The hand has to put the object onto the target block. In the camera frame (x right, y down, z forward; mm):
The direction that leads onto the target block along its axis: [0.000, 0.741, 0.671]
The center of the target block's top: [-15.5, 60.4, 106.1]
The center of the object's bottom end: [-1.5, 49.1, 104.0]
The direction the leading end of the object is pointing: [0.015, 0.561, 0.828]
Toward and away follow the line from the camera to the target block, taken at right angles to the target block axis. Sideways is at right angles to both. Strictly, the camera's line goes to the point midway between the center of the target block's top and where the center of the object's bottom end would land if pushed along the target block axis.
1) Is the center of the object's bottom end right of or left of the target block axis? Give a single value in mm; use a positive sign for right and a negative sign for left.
+15.0

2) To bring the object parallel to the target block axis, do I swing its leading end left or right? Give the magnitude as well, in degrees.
left, 4°

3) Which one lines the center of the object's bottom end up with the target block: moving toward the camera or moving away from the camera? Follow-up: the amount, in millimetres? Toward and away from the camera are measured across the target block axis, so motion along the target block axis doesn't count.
toward, 3.1 mm

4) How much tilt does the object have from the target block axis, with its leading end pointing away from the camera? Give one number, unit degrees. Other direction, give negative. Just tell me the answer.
+13
